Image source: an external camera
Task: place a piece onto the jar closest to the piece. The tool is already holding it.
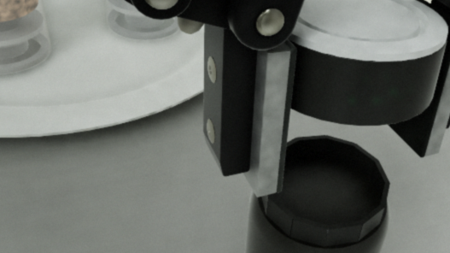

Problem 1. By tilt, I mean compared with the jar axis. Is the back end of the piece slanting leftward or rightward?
It slants leftward.
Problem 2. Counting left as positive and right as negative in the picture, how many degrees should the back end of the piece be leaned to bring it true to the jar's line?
-3°
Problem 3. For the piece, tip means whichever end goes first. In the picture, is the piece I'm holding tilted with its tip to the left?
No
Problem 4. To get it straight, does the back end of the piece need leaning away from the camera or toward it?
Toward the camera
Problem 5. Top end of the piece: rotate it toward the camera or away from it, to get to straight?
Toward
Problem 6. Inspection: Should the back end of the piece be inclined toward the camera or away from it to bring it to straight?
The back end should be inclined 6° toward the camera.
